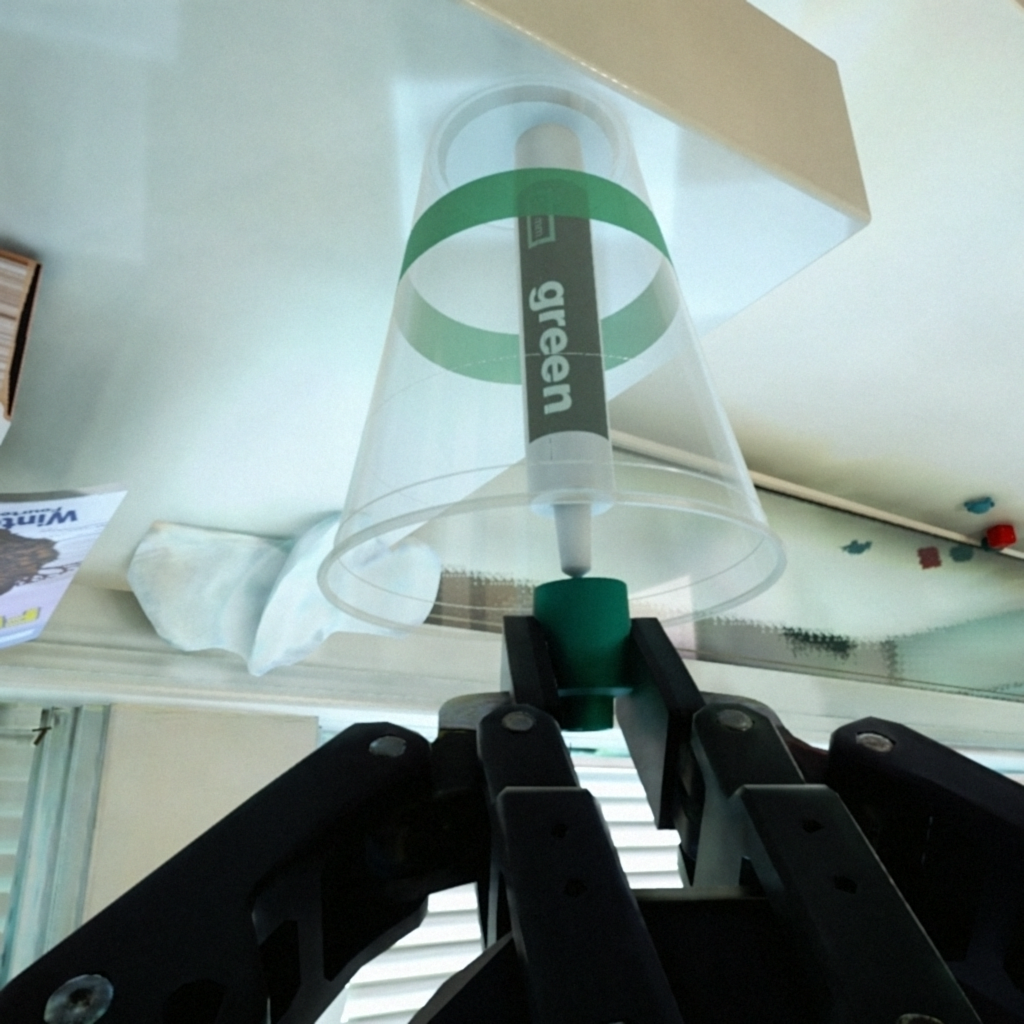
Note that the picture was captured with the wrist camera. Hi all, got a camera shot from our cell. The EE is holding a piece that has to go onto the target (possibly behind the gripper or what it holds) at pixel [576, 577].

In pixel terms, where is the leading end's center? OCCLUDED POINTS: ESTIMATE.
(579, 585)

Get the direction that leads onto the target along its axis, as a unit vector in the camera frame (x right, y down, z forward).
[-0.03, -0.93, 0.37]

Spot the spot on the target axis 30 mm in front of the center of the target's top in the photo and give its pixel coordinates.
(586, 733)

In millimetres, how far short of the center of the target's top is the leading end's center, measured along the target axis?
2 mm

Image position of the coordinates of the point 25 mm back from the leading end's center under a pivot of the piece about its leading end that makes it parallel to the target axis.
(587, 717)

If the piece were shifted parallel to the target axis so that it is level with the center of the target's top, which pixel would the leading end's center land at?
(578, 574)

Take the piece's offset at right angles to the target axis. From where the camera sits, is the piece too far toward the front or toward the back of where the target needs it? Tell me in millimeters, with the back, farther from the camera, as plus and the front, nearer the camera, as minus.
-2 mm

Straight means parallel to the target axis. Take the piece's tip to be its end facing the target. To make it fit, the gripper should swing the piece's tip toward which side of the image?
Left

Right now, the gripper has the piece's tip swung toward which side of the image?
Right

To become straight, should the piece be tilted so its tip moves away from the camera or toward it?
It should be tilted so its tip moves away from the camera.

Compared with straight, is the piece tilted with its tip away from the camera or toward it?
It's tilted with its tip toward the camera.
